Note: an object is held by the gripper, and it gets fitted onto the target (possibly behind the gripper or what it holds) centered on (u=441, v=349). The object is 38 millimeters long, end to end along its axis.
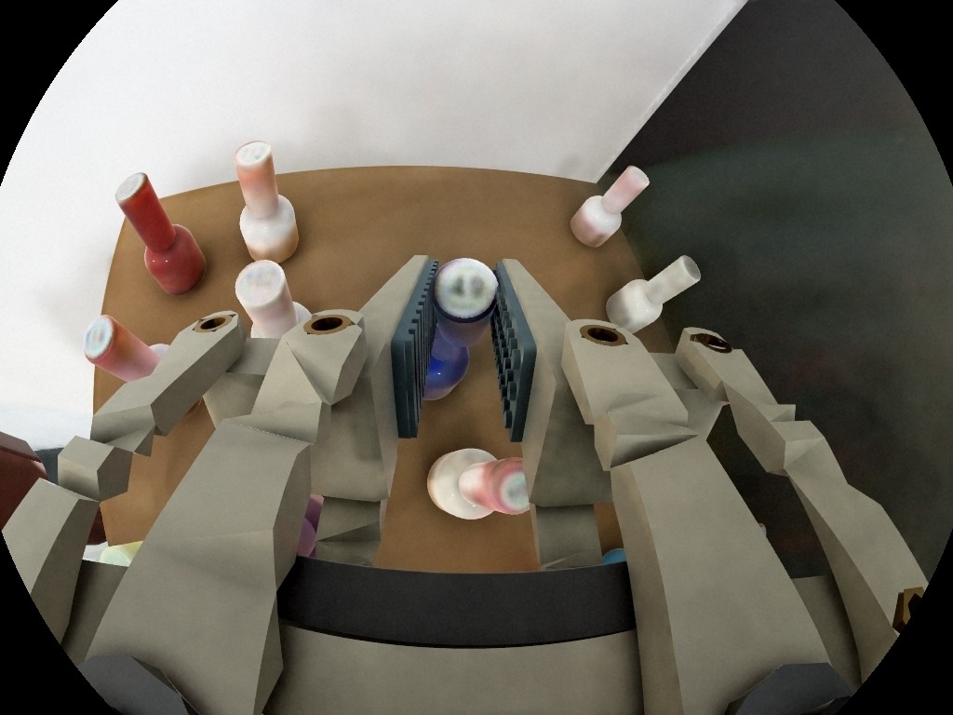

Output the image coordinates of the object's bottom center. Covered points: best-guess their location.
[462, 323]
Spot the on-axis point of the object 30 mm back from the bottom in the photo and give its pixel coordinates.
[464, 297]
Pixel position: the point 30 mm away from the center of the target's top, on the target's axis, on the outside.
[461, 318]
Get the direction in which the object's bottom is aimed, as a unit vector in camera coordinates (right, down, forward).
[-0.05, 0.13, 0.99]
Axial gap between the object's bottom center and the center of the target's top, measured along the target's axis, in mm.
25.2 mm
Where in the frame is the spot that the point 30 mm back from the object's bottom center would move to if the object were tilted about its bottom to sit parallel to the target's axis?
[493, 279]
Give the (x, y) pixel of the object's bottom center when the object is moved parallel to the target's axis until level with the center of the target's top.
[445, 348]
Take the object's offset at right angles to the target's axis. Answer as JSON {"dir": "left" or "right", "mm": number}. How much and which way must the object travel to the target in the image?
{"dir": "left", "mm": 1.7}
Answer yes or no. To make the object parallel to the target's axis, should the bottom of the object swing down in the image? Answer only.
Yes
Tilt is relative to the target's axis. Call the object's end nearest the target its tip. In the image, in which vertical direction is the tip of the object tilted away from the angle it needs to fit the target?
Up
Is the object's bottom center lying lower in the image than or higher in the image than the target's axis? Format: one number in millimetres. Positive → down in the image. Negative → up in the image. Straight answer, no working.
-0.4
